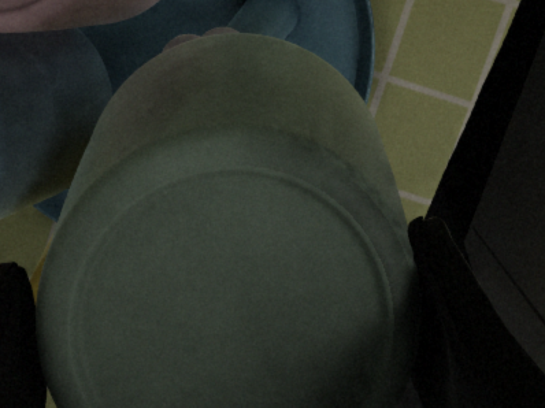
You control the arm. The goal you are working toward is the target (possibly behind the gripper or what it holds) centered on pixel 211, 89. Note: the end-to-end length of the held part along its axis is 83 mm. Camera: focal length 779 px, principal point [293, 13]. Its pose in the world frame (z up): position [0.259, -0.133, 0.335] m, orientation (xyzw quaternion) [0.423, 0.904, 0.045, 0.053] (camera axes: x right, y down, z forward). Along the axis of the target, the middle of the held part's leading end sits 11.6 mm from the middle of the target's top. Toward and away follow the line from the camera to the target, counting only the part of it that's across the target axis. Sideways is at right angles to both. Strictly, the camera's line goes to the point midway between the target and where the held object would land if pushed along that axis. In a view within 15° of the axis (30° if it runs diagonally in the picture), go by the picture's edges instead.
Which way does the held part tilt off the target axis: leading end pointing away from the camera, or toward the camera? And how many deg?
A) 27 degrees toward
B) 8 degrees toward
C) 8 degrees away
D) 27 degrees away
C

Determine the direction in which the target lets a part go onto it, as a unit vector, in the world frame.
[0.00, 0.00, -1.00]

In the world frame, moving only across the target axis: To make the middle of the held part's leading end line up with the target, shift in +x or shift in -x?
-x

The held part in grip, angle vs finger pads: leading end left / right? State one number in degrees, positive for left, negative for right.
0

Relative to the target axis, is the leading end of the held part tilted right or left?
Left

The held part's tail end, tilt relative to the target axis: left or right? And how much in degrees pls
3 degrees right

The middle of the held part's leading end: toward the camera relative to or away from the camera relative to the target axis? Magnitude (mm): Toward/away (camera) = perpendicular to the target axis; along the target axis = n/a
15 mm away

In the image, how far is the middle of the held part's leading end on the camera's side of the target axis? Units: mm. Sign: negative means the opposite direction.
-15

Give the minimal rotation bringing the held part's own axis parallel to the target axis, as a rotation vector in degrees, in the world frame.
[2, 8, 0]
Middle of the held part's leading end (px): [237, 184]
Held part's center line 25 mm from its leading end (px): [235, 213]
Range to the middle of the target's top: 20.6 cm
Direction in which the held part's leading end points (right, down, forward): [-0.06, -0.03, 1.00]
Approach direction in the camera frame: [0.06, -0.13, 0.99]
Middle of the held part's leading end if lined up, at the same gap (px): [203, 99]
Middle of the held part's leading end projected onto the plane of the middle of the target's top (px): [243, 169]
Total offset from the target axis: 23 mm
